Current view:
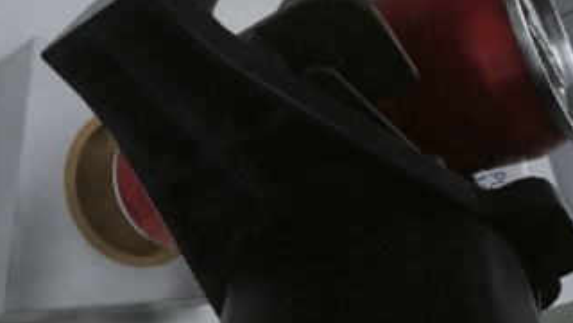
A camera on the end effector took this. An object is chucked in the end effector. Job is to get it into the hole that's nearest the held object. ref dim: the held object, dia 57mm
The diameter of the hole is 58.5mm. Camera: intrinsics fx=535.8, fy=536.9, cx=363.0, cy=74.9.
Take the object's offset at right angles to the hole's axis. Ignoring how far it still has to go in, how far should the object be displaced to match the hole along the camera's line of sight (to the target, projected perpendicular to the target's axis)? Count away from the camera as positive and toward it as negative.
+6.2 mm

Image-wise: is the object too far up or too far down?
Too far down
